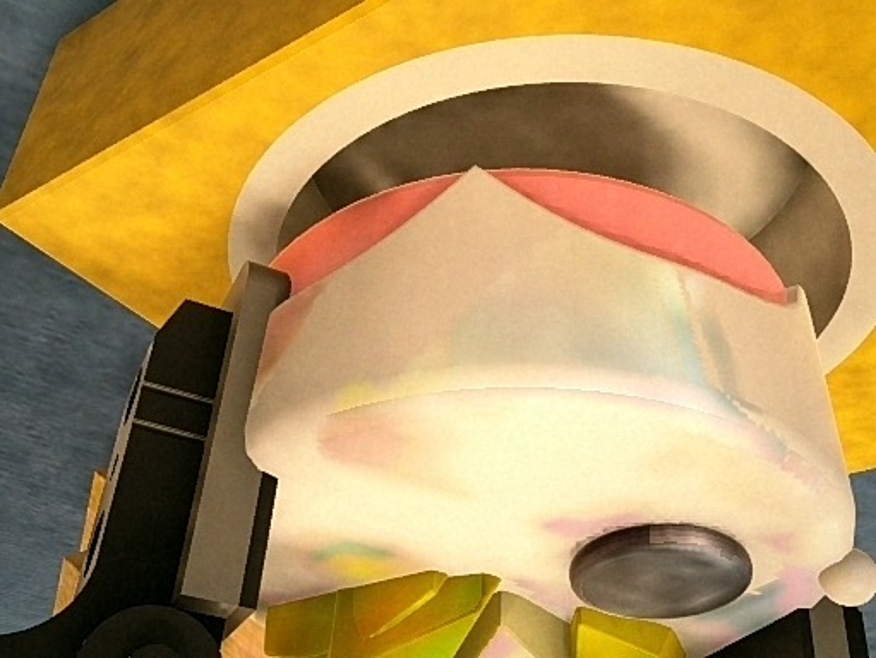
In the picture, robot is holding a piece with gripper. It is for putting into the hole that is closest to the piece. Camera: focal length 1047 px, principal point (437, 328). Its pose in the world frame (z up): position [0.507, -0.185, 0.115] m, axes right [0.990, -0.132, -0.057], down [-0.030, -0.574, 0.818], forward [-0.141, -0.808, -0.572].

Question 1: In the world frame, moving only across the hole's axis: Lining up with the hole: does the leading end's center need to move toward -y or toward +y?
+y
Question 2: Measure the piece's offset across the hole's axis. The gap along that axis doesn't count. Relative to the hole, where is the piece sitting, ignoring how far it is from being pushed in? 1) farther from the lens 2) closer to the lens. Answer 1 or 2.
1
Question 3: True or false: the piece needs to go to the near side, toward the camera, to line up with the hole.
True
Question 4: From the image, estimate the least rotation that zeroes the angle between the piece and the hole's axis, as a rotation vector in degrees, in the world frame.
[3, -2, 0]
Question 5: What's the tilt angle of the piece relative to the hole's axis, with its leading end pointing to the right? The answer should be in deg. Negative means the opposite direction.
-2
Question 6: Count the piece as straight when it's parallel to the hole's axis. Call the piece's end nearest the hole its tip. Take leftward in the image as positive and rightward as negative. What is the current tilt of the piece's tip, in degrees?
2°
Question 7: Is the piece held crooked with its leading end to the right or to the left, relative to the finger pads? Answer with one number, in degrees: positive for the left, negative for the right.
0
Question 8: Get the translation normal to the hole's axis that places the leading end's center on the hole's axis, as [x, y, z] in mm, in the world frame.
[5.3, 1.3, 0.0]
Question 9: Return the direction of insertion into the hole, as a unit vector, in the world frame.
[0.00, 0.00, -1.00]
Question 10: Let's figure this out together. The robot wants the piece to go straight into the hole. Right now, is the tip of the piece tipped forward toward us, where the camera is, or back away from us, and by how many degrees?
Back away from us, 3 degrees.
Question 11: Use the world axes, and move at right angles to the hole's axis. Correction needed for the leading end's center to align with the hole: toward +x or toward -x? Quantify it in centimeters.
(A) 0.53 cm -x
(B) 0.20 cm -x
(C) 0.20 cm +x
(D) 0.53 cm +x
D
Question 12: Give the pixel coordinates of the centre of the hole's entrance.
(555, 296)
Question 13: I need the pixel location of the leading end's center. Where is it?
(513, 357)
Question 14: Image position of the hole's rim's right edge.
(843, 296)
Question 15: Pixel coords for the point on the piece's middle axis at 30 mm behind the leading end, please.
(516, 582)
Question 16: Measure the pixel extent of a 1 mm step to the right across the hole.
7.8
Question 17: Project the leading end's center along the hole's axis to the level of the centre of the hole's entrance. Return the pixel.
(514, 303)
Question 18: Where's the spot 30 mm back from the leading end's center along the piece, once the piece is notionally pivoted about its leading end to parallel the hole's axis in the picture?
(509, 587)
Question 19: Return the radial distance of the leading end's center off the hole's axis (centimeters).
0.55 cm
